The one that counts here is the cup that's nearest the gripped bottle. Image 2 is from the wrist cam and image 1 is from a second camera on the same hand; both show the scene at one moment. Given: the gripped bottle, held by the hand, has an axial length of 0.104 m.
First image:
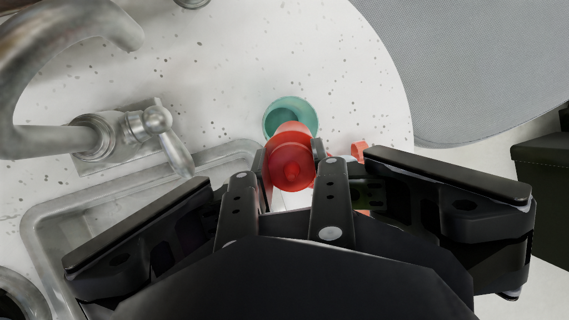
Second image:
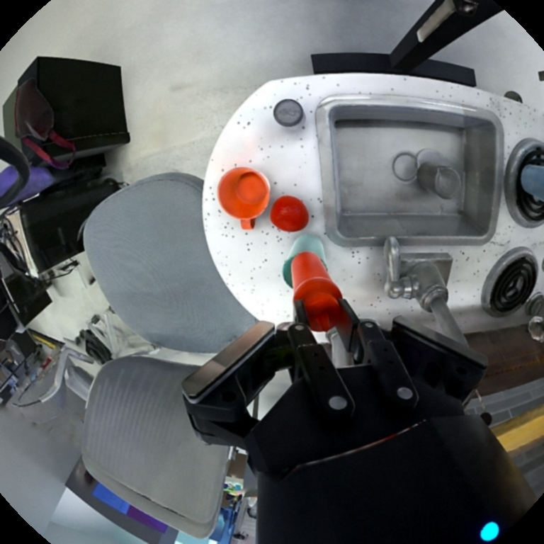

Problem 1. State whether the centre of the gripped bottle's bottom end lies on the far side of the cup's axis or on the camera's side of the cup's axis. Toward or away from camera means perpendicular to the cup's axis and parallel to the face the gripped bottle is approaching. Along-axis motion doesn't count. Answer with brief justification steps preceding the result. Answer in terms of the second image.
Leading end at (306, 265), cup at (304, 273)
Gap along the axis ≈ 3.8 mm
Pushed straight in, it lands at (306, 264)
Its miss has a component of 9.9 px towards the camera
Scale that way ≈ 0.85 px/mm
Offset = 9.9 / 0.85 = 11.6 mm
Answer: Camera's side

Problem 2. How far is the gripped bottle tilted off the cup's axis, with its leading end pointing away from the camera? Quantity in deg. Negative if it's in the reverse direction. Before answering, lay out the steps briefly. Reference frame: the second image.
Leading end at (306, 265)
50 mm back along its center line: (313, 289)
If it were straight, that would be at (302, 294)
The difference has a component of 5.8 px towards the camera
At about 1.0 px/mm, that's 5.8 / 1.0 = 5.8 mm
Its rear end leans asin(5.8 / 50) = 7° that way, so its leading end points away from the camera
Answer: 7
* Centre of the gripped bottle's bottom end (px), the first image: (292, 139)
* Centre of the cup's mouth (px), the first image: (290, 125)
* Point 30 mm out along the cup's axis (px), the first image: (296, 124)
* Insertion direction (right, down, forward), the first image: [-0.12, -0.11, 0.99]
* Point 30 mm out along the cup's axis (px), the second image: (302, 289)
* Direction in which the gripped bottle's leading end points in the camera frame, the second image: [0.01, -0.41, 0.91]
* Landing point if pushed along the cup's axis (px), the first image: (292, 139)

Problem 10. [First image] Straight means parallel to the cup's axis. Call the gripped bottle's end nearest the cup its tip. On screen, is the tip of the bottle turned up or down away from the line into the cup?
up
